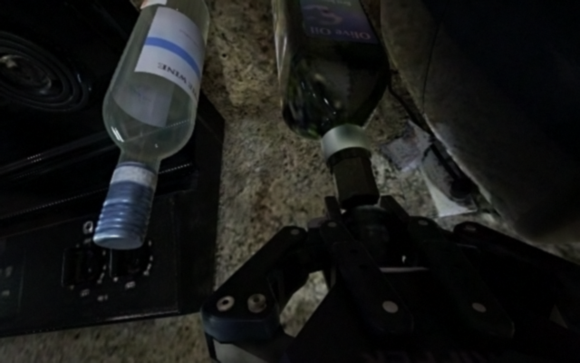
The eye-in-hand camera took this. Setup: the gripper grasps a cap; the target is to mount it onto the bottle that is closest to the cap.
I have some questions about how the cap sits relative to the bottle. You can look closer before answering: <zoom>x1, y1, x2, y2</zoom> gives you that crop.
<zoom>310, 180, 420, 290</zoom>
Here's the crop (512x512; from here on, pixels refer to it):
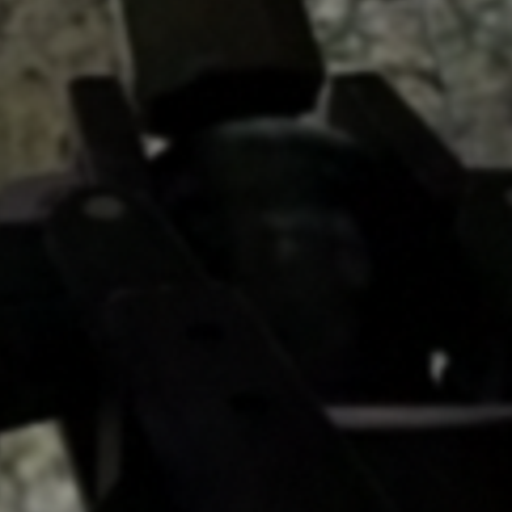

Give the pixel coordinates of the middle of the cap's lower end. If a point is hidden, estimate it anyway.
(248, 190)

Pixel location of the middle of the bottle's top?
(229, 106)

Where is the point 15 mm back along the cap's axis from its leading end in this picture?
(271, 294)

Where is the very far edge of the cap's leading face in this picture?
(263, 250)

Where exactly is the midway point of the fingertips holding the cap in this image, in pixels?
(222, 134)

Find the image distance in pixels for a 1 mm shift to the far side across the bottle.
3.1

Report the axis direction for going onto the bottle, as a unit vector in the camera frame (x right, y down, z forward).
[-0.08, -0.85, 0.51]

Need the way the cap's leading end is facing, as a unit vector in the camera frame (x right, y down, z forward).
[0.01, -0.74, 0.68]

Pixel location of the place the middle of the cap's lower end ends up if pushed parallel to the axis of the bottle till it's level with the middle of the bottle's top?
(230, 114)

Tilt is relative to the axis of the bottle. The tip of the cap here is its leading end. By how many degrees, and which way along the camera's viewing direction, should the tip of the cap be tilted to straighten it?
13° toward the camera

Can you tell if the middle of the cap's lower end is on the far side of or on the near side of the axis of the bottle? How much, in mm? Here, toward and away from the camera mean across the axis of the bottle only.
2.6 mm to the far side

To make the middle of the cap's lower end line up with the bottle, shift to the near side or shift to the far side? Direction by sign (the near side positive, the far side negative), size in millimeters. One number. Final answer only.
2.6

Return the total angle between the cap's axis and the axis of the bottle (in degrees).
13
